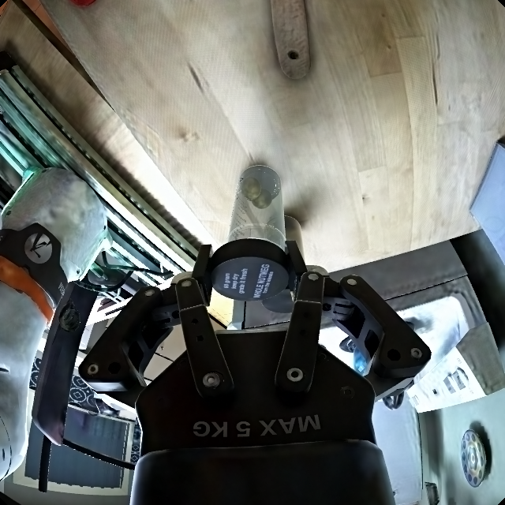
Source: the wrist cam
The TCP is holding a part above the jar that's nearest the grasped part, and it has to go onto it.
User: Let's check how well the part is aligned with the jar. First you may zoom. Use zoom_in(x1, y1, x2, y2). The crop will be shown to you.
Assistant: zoom_in(200, 190, 330, 320)
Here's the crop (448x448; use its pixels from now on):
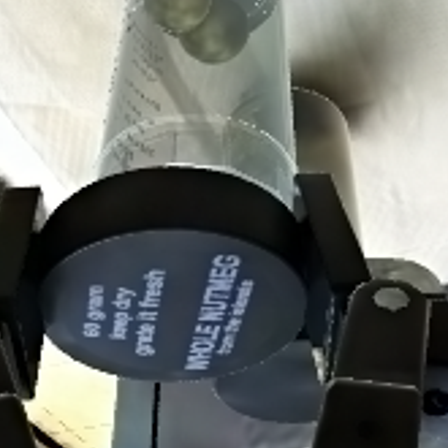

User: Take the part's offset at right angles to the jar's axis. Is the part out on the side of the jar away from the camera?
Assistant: No

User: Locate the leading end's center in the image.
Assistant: [171, 257]

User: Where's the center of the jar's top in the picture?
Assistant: [194, 236]

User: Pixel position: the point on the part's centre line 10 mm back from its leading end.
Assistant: [172, 301]

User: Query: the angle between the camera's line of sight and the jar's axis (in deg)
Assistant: 50°

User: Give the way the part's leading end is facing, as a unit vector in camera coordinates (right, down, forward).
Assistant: [-0.03, -0.76, 0.65]

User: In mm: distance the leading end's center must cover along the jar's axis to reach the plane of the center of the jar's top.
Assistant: 16.4 mm

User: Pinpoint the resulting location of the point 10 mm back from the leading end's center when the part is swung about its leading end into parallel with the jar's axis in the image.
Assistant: [169, 300]

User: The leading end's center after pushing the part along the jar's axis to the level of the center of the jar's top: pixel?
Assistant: [175, 193]
